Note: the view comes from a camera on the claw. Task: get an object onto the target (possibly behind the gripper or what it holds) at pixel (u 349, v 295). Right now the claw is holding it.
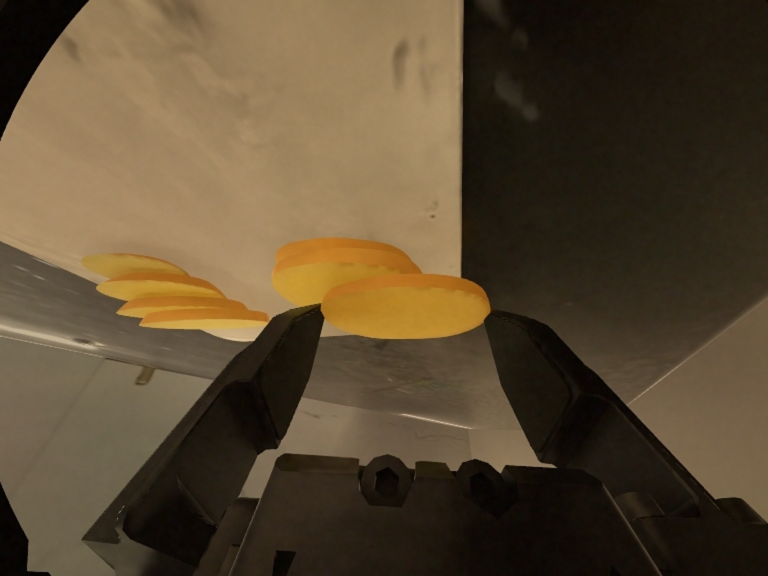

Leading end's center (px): [403, 307]
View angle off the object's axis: 62°
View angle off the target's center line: 60°
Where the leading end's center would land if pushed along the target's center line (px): [403, 297]

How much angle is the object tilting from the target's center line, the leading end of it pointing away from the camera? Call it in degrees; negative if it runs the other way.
-1

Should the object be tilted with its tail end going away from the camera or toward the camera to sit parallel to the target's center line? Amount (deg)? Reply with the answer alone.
1° toward
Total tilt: 1°
